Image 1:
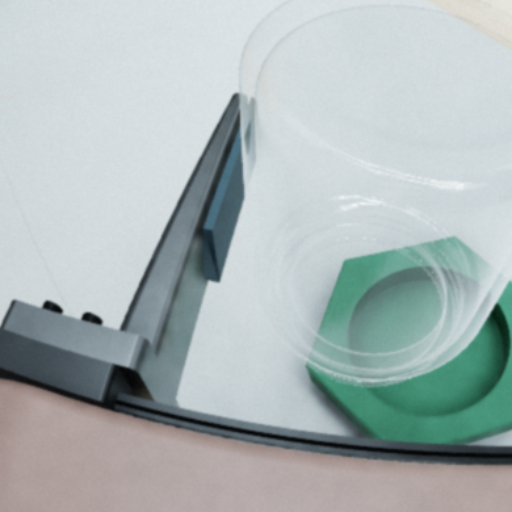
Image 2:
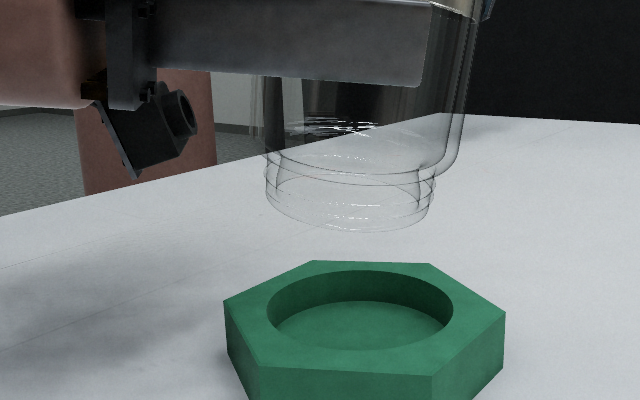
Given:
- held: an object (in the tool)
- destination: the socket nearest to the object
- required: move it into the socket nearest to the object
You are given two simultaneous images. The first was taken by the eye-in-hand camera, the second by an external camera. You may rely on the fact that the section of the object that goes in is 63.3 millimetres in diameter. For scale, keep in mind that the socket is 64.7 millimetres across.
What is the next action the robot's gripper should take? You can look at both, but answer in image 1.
Swing the object's upper end 6° left and 7° toward the camera, pivoting on its bottom. Shift the object 24.8 mm right and 3.0 mm away from the camera. Then push it straight in.
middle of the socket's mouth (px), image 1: (429, 337)
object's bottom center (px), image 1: (365, 306)
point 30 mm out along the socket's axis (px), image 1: (437, 307)
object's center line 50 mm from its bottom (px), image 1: (386, 215)
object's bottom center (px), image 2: (346, 200)
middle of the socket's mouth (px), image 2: (358, 304)
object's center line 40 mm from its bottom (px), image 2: (358, 94)
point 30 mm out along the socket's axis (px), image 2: (357, 222)
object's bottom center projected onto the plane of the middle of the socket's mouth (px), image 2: (348, 277)
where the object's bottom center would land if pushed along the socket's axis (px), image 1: (366, 337)
